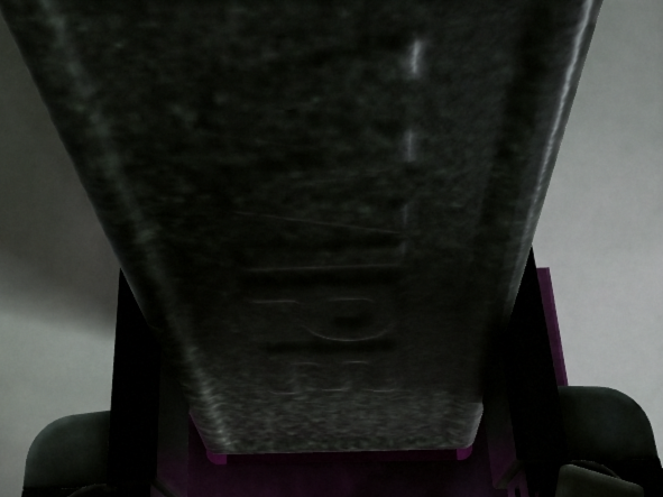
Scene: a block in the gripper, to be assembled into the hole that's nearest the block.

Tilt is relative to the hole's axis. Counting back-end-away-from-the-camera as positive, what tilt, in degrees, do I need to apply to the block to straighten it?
-5.0 degrees
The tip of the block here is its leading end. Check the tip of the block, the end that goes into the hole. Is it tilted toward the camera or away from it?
Toward the camera
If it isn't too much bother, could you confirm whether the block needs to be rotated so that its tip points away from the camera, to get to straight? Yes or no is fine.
Yes
